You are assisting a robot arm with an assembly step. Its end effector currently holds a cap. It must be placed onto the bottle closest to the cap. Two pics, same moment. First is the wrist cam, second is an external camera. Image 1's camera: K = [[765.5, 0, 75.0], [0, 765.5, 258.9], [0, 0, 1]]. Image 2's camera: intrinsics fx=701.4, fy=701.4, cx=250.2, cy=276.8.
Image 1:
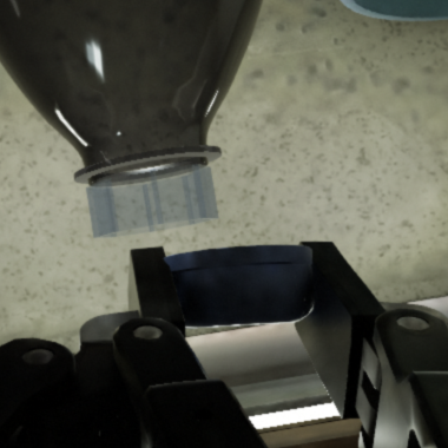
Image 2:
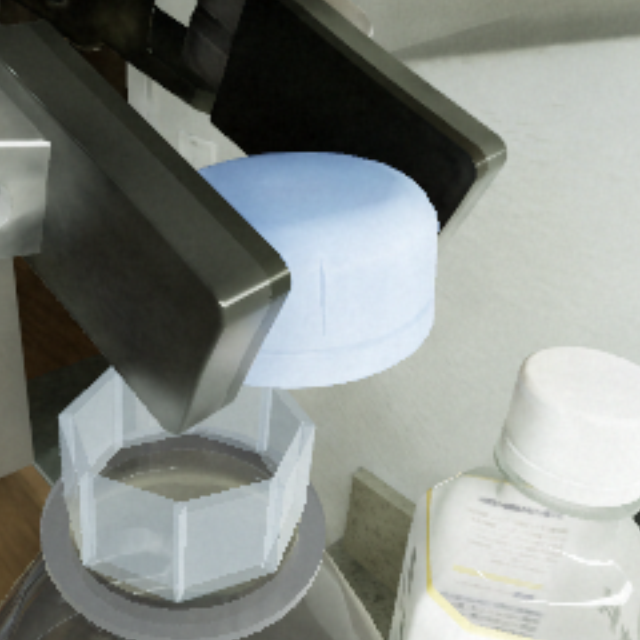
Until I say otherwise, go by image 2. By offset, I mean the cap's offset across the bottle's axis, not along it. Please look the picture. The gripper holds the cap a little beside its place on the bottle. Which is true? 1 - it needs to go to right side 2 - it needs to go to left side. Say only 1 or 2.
2

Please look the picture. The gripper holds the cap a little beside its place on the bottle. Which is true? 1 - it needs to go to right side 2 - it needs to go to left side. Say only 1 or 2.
2

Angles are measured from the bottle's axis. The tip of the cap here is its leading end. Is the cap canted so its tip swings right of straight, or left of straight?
Right

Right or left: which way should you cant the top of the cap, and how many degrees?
Right, 7 degrees

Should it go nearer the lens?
Yes

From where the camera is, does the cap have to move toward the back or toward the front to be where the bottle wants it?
front
